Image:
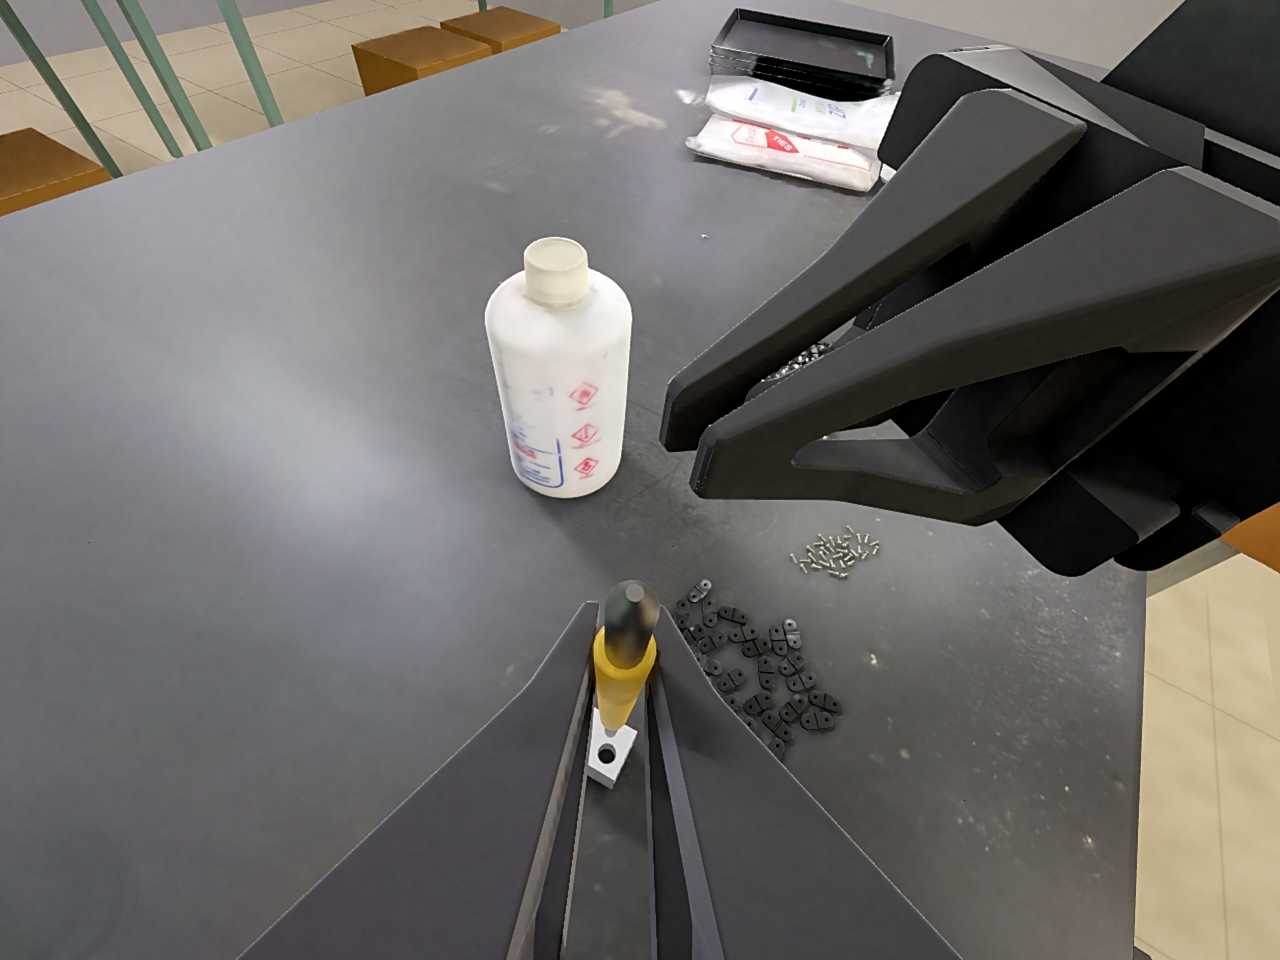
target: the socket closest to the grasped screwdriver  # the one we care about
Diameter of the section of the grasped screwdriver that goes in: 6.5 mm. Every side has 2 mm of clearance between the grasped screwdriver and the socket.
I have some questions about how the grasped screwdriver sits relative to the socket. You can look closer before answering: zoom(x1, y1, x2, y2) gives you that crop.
zoom(560, 690, 660, 790)
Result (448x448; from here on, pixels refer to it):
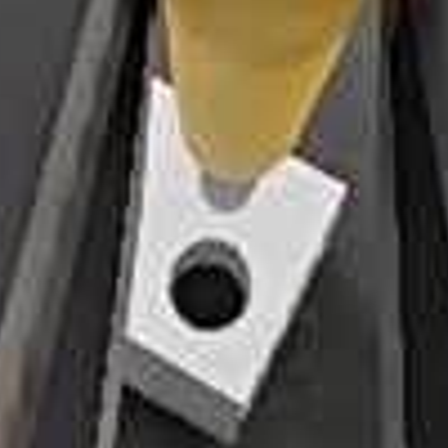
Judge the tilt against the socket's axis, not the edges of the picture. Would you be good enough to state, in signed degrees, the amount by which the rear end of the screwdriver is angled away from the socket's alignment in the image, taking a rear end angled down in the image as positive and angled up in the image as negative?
+8°
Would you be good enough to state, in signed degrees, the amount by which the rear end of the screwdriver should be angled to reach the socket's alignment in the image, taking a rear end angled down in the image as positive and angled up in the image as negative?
-8°
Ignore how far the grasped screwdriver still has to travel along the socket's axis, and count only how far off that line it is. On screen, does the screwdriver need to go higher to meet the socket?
No
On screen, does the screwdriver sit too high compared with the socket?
Yes
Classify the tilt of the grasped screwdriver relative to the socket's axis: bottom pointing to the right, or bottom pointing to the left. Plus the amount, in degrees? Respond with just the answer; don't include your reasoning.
1° right
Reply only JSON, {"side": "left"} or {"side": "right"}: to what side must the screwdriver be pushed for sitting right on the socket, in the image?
{"side": "left"}
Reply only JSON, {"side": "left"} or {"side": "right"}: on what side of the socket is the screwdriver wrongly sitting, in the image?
{"side": "right"}
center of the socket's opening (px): (210, 284)
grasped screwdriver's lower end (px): (227, 183)
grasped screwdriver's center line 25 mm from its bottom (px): (229, 169)
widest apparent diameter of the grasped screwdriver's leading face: 62 px
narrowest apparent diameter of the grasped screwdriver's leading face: 55 px
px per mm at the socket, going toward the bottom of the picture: 8.9
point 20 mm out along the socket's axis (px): (215, 255)
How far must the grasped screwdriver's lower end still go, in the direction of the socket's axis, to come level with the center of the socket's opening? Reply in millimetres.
Unclear when looking along the axis: roughly 9 to 43 mm. A look from the side would settle it.
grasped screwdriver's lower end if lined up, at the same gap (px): (217, 244)
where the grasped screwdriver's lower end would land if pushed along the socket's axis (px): (219, 227)
